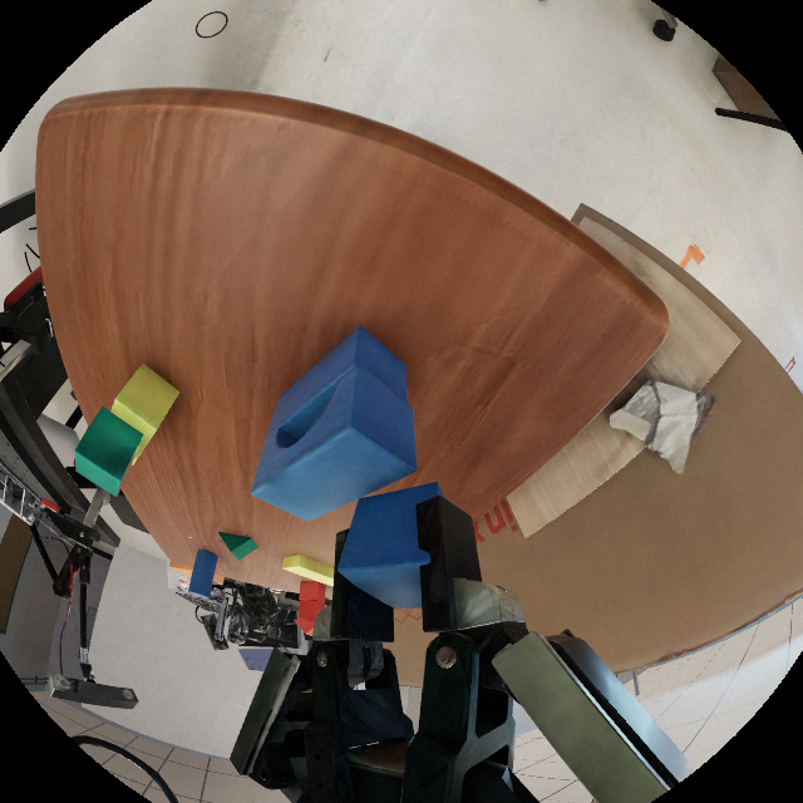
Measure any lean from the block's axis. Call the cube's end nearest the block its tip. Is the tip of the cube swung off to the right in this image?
Yes.
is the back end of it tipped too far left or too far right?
left
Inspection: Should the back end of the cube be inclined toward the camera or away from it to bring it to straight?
The back end should be inclined 11° away from the camera.
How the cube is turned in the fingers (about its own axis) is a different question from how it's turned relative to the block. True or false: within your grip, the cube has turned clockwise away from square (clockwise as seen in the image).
True
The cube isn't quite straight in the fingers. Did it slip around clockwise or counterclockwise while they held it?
It slipped around clockwise, 12 degrees.
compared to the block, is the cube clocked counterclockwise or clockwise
clockwise
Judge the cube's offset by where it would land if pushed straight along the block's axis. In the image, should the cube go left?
Yes
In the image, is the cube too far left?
No
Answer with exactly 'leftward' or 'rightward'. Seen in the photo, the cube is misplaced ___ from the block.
rightward
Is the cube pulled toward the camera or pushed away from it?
pushed
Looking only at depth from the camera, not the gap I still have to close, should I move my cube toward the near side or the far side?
Toward the near side.
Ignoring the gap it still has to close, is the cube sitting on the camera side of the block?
No
